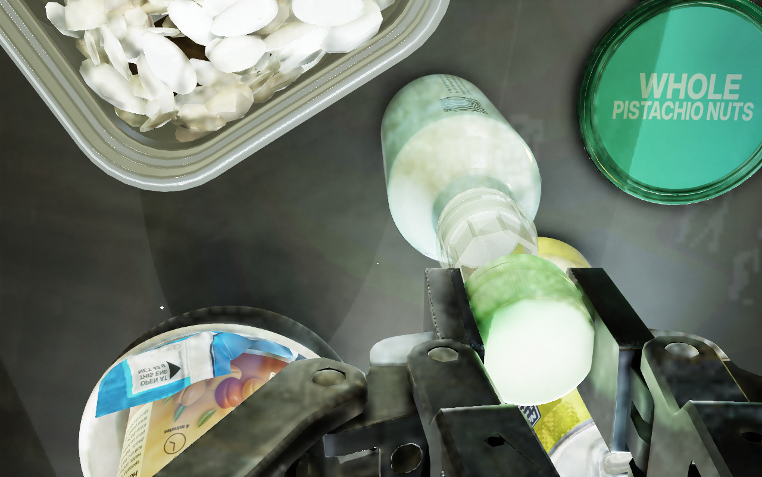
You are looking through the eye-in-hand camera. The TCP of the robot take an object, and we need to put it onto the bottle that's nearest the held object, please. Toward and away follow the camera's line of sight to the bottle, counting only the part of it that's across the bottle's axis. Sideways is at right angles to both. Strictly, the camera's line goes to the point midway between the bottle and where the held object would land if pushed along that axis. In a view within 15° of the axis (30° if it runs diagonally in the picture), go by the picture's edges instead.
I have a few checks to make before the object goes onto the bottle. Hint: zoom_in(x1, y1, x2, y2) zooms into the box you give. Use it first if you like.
zoom_in(410, 200, 600, 390)
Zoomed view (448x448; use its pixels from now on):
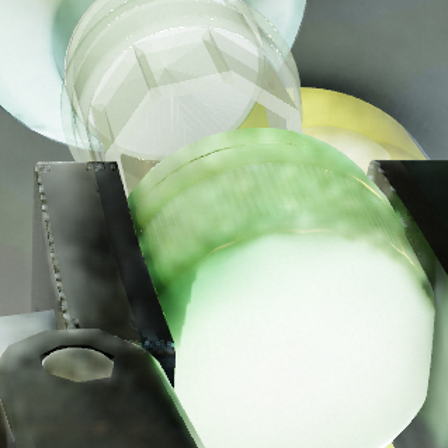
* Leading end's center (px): (248, 254)
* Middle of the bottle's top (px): (209, 169)
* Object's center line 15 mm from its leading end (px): (283, 344)
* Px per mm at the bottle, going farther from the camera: 9.3
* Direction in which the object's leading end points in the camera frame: [-0.04, -0.40, 0.91]
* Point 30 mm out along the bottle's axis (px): (266, 303)
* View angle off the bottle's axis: 24°
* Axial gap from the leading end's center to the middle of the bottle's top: 20.7 mm
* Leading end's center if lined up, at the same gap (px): (246, 257)
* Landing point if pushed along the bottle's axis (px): (210, 167)

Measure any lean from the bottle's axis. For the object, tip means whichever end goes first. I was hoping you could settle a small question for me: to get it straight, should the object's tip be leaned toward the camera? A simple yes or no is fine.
No

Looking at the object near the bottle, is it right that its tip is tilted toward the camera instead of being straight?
Yes

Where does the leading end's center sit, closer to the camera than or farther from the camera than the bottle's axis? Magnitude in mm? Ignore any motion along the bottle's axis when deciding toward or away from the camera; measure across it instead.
Closer, 0.1 mm
